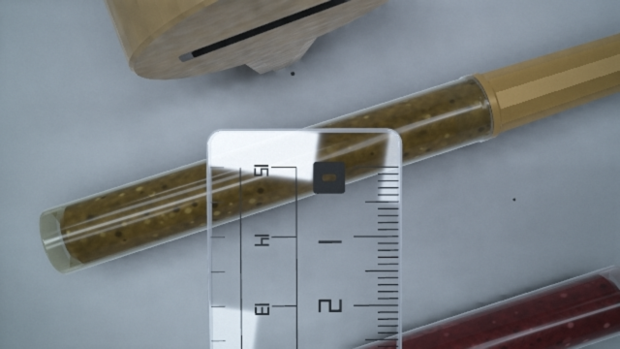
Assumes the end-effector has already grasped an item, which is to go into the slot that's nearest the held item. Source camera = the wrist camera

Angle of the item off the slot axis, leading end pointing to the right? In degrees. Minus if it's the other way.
20.8
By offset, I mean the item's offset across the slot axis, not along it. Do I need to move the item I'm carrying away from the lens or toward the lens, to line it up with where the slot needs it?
I need to move it away from the lens.
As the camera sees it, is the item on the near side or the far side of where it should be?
the near side
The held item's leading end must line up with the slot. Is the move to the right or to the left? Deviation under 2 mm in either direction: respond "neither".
Right
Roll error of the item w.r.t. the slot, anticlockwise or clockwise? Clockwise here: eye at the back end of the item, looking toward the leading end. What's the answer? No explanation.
Anticlockwise
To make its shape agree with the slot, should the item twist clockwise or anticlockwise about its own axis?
Clockwise
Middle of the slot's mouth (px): [285, 20]
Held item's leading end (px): [304, 128]
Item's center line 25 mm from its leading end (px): [304, 300]
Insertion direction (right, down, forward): [-0.36, -0.93, -0.03]
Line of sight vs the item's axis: 87.6 degrees
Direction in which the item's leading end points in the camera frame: [0.00, -1.00, -0.03]
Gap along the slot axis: 17.2 mm
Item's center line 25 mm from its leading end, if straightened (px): [365, 289]
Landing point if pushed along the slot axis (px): [261, 16]
